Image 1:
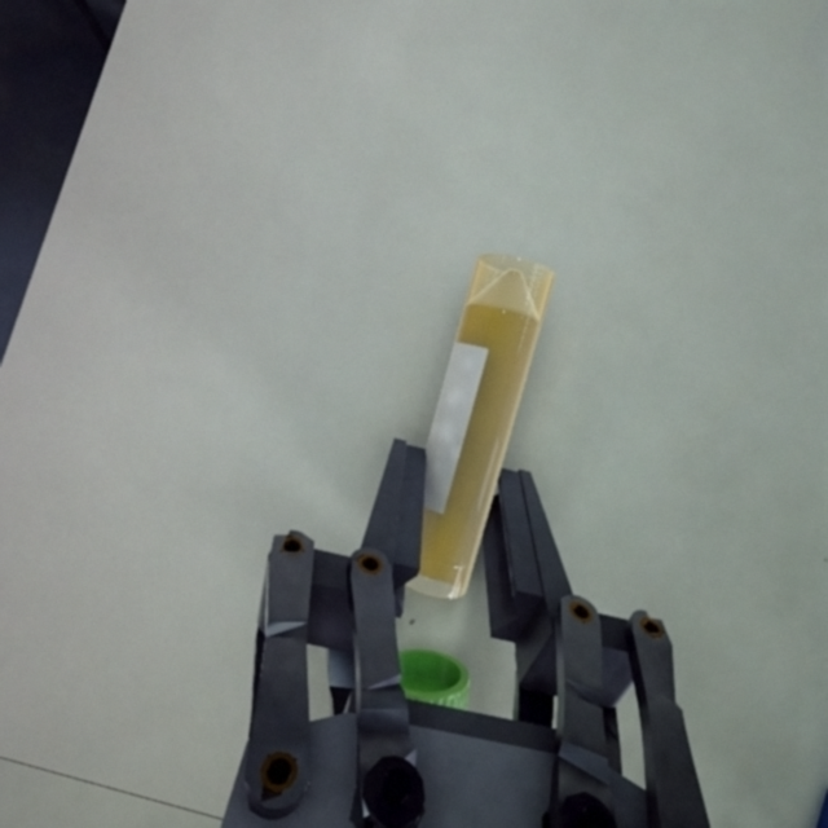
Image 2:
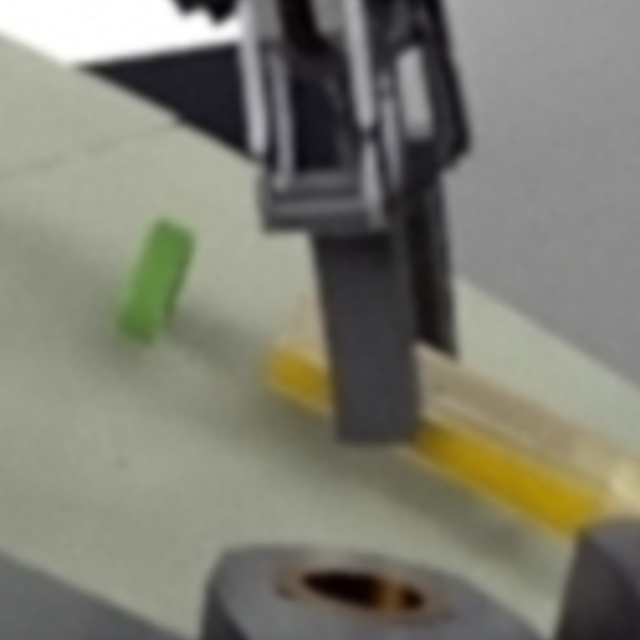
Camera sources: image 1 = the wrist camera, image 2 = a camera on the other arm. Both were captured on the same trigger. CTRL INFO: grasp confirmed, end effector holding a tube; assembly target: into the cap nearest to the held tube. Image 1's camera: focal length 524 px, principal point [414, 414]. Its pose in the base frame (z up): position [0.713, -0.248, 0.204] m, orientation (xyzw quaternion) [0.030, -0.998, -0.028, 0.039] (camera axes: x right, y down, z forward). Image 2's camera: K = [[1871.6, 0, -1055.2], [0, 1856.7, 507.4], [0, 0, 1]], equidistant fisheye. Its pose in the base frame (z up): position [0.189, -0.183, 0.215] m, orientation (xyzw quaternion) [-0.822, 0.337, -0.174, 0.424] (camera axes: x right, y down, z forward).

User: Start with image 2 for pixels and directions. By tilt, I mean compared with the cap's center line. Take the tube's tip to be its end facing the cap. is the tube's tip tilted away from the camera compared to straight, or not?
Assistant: yes
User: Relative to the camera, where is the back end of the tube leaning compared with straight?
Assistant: Toward the camera
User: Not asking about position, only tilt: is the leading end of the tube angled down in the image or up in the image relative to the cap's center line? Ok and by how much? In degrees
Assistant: 0 deg
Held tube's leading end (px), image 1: [429, 580]
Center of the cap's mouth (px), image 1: [423, 671]
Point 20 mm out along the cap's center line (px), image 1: [426, 617]
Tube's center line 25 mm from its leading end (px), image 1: [447, 515]
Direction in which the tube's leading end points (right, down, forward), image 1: [-0.25, 0.96, 0.10]
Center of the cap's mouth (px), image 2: [174, 291]
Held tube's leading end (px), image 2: [288, 337]
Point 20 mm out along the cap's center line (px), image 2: [239, 321]
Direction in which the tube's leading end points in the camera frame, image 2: [-0.55, -0.43, 0.71]
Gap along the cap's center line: 35 mm
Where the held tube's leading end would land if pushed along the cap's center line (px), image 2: [177, 285]
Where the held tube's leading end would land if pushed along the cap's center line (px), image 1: [423, 673]
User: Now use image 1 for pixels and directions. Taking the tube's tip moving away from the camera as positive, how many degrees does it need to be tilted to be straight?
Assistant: -3°
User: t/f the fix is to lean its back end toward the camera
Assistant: false
